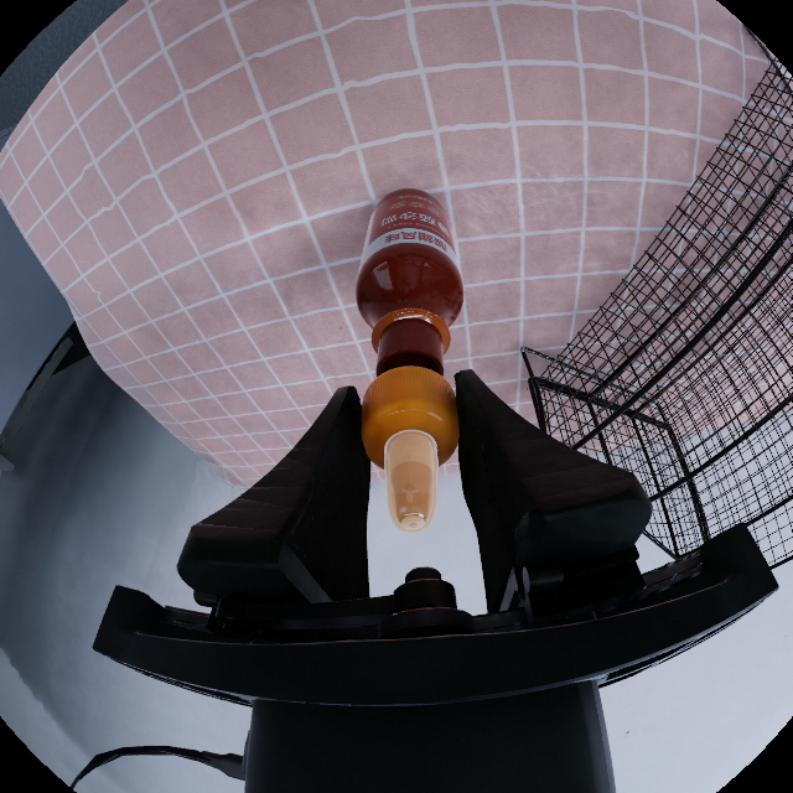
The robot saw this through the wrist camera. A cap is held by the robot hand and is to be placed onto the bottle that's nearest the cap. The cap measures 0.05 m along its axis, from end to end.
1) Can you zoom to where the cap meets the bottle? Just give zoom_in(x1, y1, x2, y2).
zoom_in(270, 250, 610, 590)
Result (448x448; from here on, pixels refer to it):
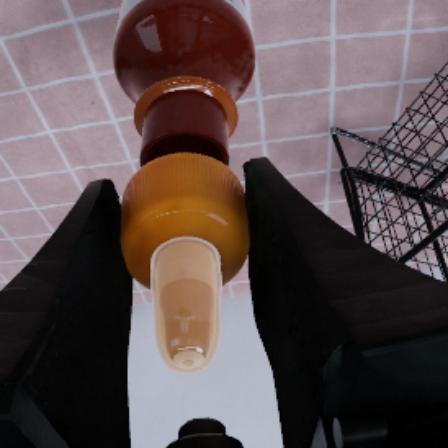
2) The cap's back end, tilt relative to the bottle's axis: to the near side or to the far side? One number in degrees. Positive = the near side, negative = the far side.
16.5
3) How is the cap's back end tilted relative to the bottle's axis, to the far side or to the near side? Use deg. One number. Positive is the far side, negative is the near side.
-16.5
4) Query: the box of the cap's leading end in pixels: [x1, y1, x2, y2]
[122, 151, 245, 251]
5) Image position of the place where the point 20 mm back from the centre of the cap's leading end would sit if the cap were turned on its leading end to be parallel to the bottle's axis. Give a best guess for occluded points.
(183, 272)
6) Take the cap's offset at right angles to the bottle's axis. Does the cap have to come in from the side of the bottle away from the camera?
Yes
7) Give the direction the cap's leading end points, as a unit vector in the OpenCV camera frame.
[-0.01, -0.56, 0.83]
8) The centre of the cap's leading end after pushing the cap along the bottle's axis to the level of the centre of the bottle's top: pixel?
(184, 169)
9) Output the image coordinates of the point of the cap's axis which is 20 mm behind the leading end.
(187, 257)
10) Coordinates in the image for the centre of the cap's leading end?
(183, 205)
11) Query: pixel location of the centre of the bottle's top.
(184, 163)
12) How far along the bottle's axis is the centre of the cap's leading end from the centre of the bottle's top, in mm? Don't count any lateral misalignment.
12.6 mm
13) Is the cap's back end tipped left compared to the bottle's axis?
no
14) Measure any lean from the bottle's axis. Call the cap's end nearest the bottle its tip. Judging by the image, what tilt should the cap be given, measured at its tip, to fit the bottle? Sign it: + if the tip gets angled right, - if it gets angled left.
2.6°
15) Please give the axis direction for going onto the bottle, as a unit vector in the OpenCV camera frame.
[0.03, -0.77, 0.63]
